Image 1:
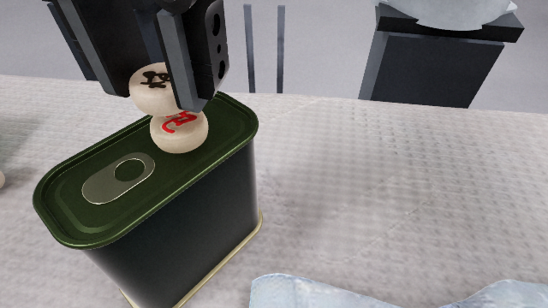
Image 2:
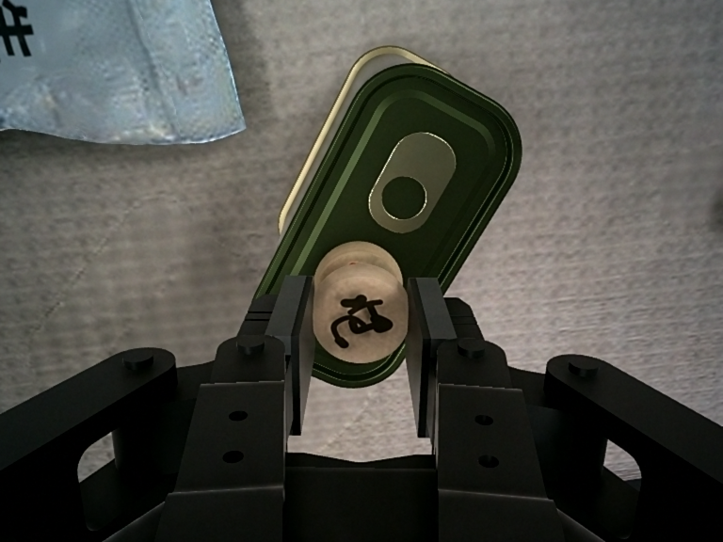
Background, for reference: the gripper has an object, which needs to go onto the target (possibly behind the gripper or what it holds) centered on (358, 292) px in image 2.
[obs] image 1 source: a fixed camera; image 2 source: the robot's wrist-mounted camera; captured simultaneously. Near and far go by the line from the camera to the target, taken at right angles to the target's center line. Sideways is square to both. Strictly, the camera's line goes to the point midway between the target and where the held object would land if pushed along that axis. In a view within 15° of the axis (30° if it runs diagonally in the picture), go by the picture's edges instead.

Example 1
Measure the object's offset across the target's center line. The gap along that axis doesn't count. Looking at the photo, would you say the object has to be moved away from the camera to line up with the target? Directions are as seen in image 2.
Yes
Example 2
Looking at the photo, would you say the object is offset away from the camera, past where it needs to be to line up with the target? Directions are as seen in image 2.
No
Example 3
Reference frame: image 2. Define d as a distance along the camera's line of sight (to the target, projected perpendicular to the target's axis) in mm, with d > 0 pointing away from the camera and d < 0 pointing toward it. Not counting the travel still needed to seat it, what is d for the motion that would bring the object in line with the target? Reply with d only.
2
